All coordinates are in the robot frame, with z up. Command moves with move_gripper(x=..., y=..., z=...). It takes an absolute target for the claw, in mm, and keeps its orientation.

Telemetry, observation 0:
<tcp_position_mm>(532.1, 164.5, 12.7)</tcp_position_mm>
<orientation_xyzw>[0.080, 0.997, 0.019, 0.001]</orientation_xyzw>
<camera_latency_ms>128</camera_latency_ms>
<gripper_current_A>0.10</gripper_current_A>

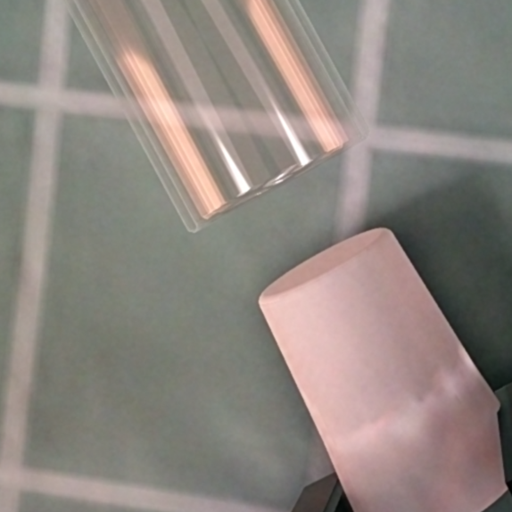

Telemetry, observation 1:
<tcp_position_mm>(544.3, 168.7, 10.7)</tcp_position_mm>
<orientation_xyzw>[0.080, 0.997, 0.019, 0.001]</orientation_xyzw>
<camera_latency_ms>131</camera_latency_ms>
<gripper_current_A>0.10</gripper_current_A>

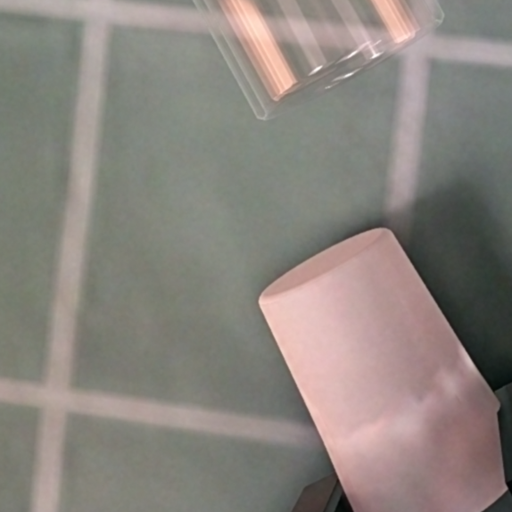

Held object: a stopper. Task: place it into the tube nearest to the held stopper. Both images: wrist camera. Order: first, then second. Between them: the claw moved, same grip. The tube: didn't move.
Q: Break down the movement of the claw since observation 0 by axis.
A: (12.2, 4.2, -2.0)
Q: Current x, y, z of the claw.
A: (544.3, 168.7, 10.7)
